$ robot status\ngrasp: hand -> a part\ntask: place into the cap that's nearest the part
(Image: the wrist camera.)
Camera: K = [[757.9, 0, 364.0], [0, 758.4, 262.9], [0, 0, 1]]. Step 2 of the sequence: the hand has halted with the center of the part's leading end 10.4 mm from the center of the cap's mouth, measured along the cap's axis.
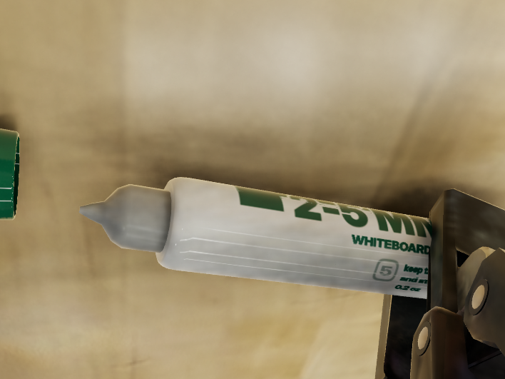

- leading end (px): [79, 209]
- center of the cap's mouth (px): [16, 176]
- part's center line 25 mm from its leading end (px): [215, 228]
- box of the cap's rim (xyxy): [13, 136, 19, 216]
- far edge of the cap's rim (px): [18, 176]
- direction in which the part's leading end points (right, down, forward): [-0.89, -0.12, -0.44]
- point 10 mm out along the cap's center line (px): [78, 181]
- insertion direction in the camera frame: [-0.93, -0.05, -0.37]
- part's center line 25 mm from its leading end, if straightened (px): [218, 219]
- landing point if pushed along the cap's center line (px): [15, 205]
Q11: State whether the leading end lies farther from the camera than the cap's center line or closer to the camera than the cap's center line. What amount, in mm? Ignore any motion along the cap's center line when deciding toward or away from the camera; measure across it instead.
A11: Unclear from this view: probably between 3.0 mm closer and 10.0 mm farther. A closer look or another angle would help.
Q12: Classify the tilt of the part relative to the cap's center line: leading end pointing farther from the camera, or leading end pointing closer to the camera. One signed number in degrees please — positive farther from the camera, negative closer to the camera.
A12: -4
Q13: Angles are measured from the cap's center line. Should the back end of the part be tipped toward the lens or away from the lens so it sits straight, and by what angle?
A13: Toward the lens, 4°
